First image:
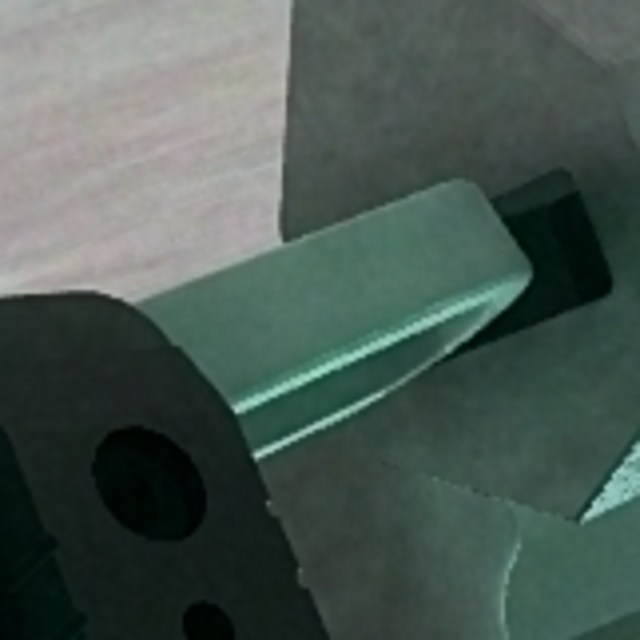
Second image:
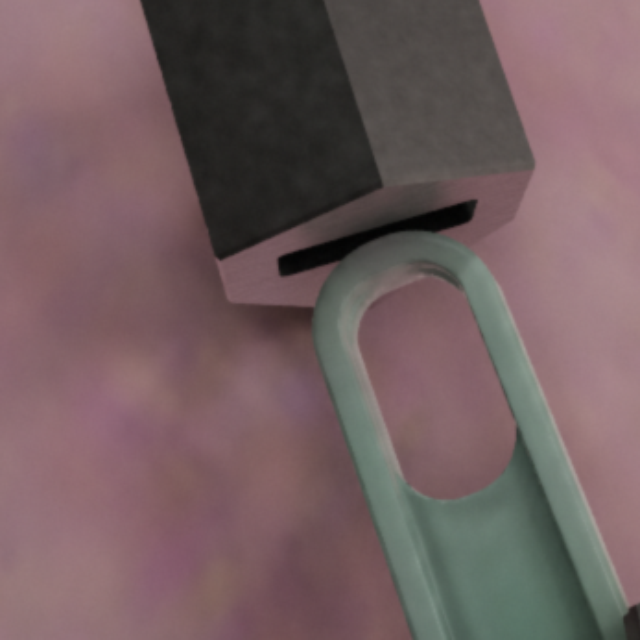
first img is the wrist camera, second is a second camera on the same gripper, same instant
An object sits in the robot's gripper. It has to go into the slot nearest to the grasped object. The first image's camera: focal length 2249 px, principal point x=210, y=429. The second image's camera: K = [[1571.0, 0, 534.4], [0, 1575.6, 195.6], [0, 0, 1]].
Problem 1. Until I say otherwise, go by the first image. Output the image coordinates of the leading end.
x=466, y=271
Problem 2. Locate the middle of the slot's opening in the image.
x=477, y=277
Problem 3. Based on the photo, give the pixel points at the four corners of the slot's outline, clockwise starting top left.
x=350, y=264, x=568, y=163, x=618, y=291, x=395, y=381
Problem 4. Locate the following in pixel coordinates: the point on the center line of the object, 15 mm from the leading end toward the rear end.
x=341, y=326
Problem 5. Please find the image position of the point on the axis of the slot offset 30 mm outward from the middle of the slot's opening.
x=214, y=363
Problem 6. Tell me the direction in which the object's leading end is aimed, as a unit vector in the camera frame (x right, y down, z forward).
[0.67, -0.31, 0.68]
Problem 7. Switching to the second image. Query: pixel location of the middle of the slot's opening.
x=377, y=238
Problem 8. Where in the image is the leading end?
x=381, y=246
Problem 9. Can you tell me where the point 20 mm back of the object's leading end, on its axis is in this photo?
x=444, y=413
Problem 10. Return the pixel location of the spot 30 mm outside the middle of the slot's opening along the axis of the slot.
x=461, y=501
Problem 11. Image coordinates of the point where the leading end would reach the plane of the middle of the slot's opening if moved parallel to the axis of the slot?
x=379, y=239
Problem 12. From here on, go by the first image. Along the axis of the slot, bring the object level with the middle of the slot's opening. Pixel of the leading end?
x=472, y=269
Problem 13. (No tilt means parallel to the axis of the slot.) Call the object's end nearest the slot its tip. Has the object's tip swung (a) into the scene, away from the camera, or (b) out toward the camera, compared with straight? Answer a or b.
b
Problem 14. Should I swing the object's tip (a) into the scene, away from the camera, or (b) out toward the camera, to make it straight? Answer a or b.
a
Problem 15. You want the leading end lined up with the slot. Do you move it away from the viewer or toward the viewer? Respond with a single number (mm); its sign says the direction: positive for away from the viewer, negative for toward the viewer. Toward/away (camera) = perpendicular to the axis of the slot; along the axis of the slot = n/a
-0.3
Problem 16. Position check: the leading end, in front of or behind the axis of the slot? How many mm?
Behind, 0.3 mm
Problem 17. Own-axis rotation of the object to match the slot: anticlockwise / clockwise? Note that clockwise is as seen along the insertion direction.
Clockwise
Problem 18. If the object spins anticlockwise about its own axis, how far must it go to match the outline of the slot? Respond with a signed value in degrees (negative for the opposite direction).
-13.4
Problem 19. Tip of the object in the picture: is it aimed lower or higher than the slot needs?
higher
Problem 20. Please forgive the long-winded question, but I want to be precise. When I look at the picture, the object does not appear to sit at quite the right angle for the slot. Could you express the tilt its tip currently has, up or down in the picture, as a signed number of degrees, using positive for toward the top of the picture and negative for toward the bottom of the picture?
+3.7°
